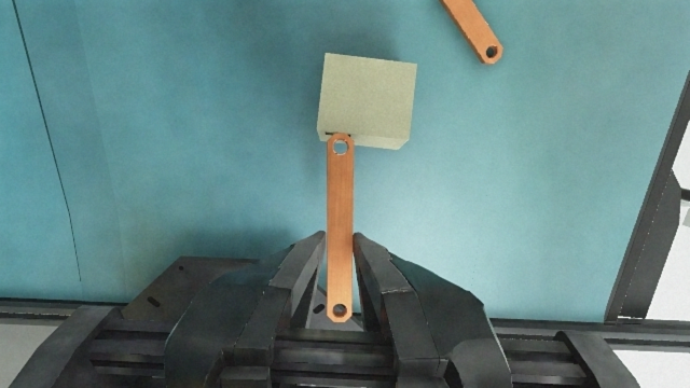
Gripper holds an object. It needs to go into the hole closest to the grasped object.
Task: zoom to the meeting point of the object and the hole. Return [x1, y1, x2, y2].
[290, 100, 410, 220]
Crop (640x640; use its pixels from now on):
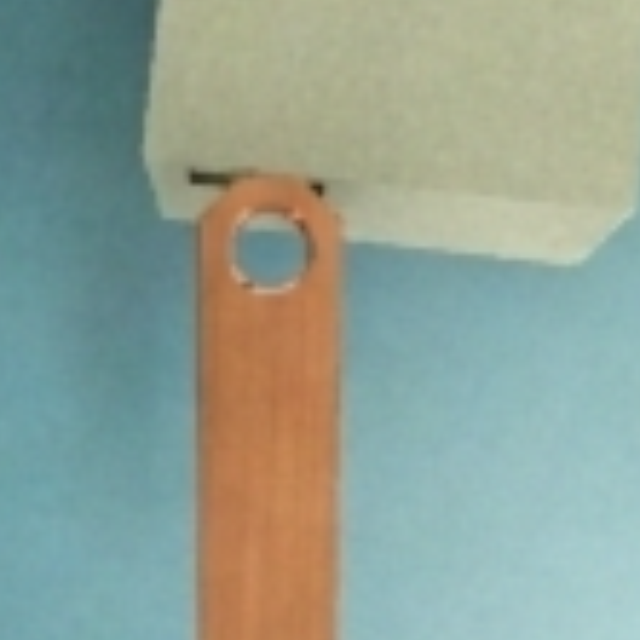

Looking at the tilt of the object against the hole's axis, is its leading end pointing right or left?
Left

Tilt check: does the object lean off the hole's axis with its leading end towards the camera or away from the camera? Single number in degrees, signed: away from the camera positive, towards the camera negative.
-8

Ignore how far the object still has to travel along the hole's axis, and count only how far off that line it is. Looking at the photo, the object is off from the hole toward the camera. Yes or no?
Yes
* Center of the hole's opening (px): (255, 184)
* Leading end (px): (270, 178)
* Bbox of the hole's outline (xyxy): [186, 169, 324, 199]
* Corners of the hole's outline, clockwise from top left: (186, 169), (324, 185), (322, 199), (189, 183)
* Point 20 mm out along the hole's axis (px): (234, 369)
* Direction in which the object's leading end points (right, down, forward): [0.01, -0.99, -0.12]
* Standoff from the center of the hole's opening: 2.4 mm
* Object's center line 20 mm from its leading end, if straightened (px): (247, 379)
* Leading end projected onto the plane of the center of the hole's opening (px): (272, 154)
